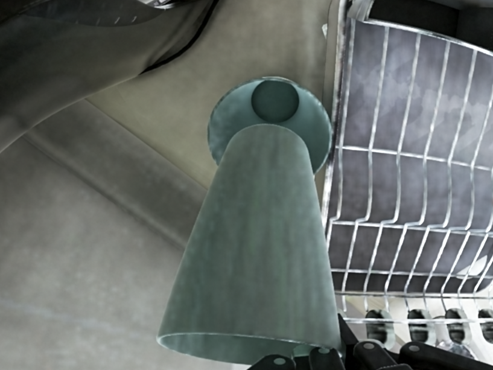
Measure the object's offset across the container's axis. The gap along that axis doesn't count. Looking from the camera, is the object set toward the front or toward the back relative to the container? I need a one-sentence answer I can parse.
It is set toward the back.

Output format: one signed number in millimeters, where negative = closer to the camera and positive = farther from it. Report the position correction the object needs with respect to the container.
-4

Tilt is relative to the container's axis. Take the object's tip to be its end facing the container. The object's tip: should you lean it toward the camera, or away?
away

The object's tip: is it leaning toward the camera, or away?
toward

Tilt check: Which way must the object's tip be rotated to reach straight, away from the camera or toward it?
The tip must be rotated 23° away from the camera.
